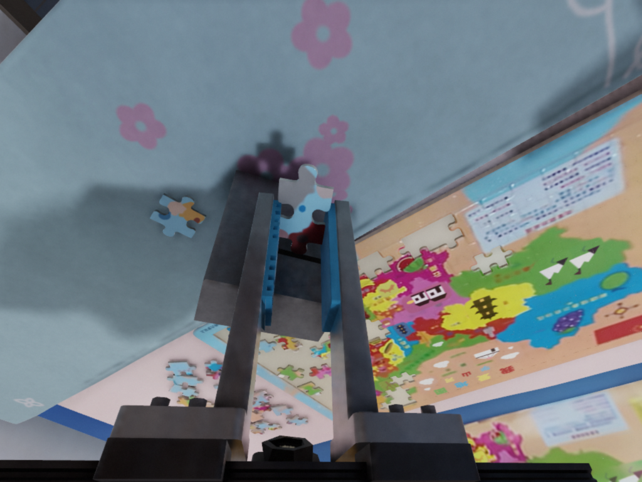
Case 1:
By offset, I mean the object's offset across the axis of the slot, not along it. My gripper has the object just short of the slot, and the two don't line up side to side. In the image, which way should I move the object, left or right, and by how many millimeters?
Right, 1.1 mm
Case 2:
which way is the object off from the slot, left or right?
left
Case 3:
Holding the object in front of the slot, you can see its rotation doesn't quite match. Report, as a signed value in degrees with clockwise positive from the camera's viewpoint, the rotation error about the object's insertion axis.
+10.8 degrees
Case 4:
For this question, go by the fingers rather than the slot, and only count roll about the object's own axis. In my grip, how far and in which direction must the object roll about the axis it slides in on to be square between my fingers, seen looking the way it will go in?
9.2° counterclockwise
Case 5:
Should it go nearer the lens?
No
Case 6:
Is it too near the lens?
Yes
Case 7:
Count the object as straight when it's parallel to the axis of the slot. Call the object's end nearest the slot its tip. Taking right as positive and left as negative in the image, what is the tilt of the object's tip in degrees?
13.7°
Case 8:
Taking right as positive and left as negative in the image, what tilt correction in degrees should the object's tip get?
-13.7°
